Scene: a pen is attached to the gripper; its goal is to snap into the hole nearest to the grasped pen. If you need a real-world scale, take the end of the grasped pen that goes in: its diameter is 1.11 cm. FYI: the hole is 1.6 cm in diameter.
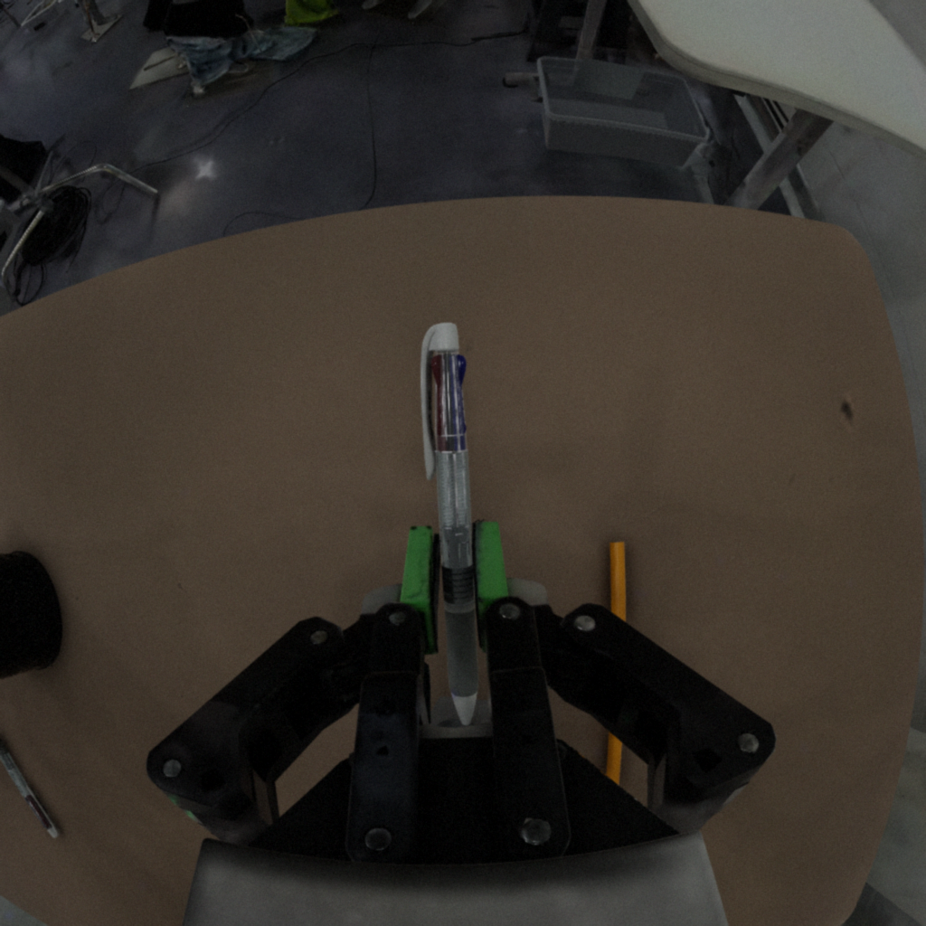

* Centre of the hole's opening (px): (454, 730)
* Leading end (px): (466, 722)
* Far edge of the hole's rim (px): (453, 718)
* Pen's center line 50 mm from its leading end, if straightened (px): (458, 606)
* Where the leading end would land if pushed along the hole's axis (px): (466, 723)
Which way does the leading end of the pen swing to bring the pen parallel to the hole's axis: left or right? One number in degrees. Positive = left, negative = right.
0
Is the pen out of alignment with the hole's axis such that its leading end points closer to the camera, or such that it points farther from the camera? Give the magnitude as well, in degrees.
Farther, 1°
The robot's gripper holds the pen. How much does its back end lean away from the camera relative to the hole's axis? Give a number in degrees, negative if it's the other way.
-1
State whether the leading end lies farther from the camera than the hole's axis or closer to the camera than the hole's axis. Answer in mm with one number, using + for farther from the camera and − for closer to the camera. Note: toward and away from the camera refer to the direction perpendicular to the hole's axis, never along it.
+4.2
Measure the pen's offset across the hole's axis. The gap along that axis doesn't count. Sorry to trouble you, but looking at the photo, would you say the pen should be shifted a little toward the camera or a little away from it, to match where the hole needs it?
toward
